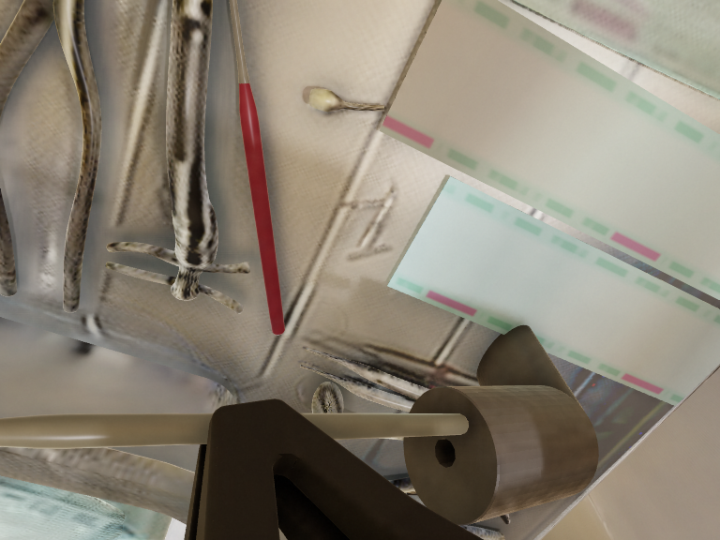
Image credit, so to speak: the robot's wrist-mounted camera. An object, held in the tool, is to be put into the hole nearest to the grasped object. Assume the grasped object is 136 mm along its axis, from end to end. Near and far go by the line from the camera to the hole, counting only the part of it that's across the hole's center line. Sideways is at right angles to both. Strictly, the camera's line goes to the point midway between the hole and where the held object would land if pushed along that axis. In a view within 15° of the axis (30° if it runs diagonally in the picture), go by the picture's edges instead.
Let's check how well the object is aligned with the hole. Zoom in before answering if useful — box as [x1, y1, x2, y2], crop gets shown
[350, 320, 540, 510]
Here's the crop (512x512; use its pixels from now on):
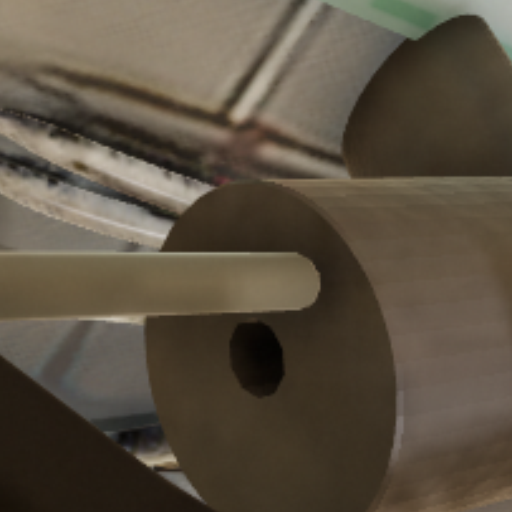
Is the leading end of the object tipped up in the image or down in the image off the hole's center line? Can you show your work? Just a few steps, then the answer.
Leading end at (303, 281)
30 mm back along its center line: (57, 285)
If it were straight, that would be at (66, 300)
The difference has a component of 17.1 px up in the image
At about 12.29 px/mm, that's 17.1 / 12.29 = 1.4 mm
Its back end leans asin(1.4 / 30) = 3° that way, so its leading end points down in the image
So: down
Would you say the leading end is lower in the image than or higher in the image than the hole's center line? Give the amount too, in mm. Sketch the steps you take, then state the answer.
Leading end at (303, 281), hole at (256, 357)
Gap along the axis ≈ 1.9 mm
Pushed straight in, it lands at (315, 280)
Its miss has a component of 70.9 px up in the image
Scale that way ≈ 10.46 px/mm
Offset = 70.9 / 10.46 = 6.8 mm
So: higher, 6.8 mm
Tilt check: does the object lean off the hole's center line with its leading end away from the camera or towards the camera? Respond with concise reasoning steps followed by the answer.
If it were straight, the object would be seen about 42° from end-on
It's seen about 44° from end-on
Its back end leans 44 - 42 = 2° away from the camera, so its leading end points towards the camera
So: towards
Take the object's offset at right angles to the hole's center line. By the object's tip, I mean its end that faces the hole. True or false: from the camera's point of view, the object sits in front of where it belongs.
True
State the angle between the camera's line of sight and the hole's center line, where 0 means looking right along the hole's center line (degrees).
45°
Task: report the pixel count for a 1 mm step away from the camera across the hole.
6.8
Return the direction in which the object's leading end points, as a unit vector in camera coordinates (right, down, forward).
[0.84, 0.17, 0.52]
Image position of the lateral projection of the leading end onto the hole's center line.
(243, 359)
